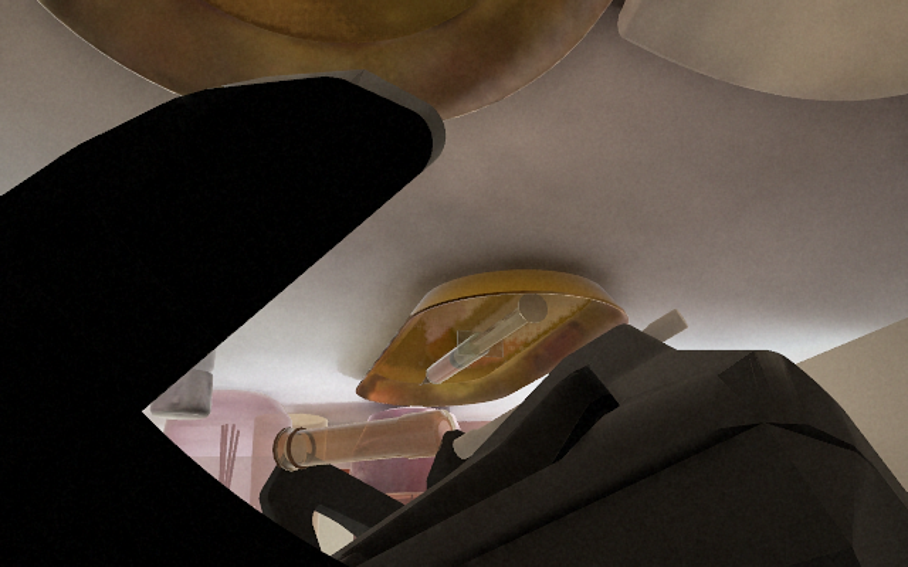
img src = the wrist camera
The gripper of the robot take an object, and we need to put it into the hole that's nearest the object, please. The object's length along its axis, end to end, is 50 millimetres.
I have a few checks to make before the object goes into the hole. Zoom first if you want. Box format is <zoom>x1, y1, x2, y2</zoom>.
<zoom>390, 380, 540, 530</zoom>
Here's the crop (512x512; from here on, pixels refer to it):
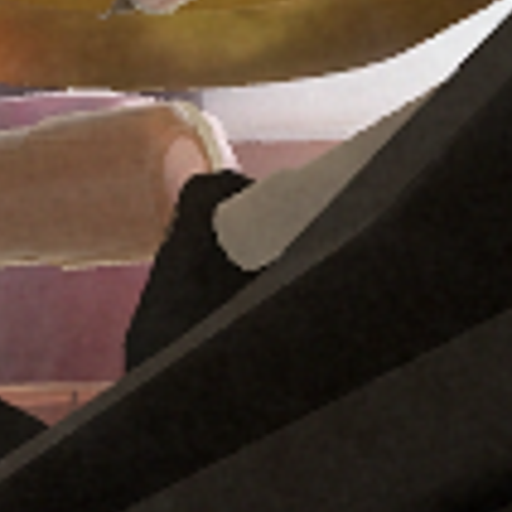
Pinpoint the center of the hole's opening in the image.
[184, 178]
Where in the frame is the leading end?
[235, 238]
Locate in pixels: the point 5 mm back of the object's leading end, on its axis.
[300, 199]
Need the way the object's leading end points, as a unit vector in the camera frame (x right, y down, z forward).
[-0.74, 0.54, 0.40]
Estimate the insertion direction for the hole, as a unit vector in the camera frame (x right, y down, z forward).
[-0.85, 0.25, 0.47]
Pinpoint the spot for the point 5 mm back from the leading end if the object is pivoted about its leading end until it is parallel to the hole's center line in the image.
[310, 226]
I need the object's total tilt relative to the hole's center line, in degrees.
18 degrees
